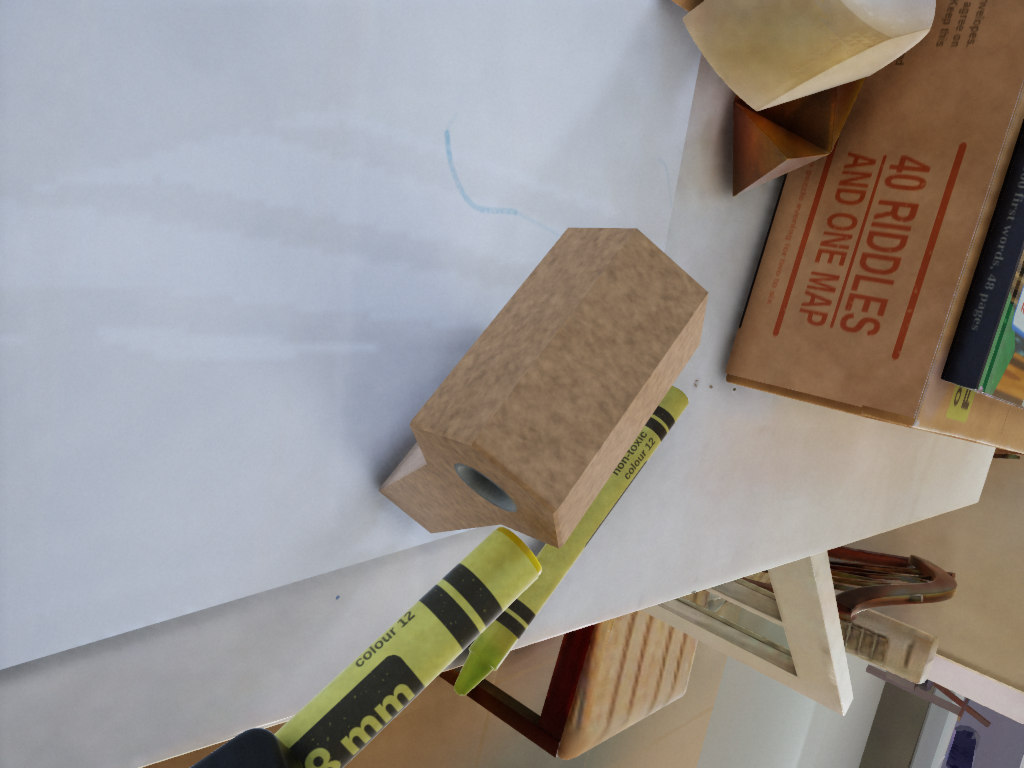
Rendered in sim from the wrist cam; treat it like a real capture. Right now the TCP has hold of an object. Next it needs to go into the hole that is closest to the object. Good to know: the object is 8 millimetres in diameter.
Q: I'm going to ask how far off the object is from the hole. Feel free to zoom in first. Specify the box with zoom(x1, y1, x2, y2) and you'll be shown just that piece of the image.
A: zoom(280, 378, 670, 768)
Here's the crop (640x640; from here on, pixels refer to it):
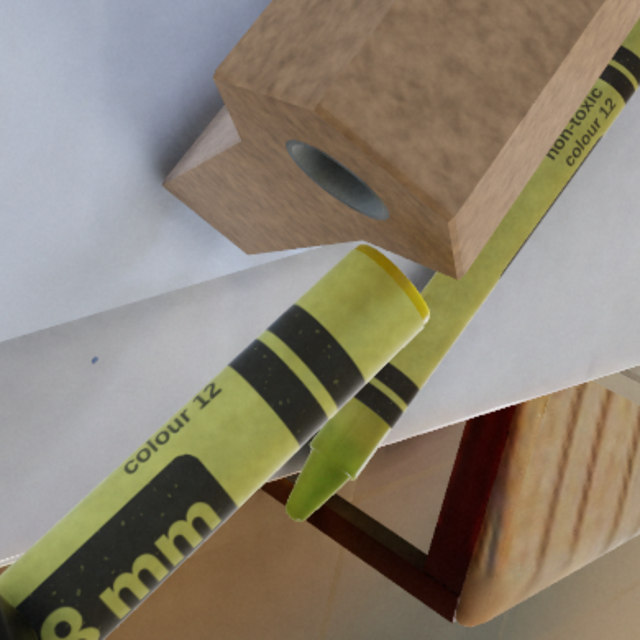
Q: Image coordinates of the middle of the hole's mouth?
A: (336, 180)
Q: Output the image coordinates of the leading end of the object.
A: (396, 280)
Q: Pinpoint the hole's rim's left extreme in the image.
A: (292, 147)
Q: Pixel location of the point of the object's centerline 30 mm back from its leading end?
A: (89, 572)
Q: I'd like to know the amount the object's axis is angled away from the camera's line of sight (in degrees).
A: 77°
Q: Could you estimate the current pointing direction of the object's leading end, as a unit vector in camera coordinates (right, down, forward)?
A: [0.72, -0.61, 0.34]
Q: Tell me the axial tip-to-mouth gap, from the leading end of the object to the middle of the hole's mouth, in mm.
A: 4 mm
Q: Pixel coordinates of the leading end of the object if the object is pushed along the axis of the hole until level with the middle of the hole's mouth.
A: (422, 242)
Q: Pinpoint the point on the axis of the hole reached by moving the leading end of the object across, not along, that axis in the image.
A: (309, 216)
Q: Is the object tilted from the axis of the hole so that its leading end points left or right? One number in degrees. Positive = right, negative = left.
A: 11
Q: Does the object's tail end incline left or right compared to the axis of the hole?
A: Left
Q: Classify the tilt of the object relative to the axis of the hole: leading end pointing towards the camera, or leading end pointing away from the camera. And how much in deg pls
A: 0°
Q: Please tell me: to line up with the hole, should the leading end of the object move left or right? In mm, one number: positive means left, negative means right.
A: 8
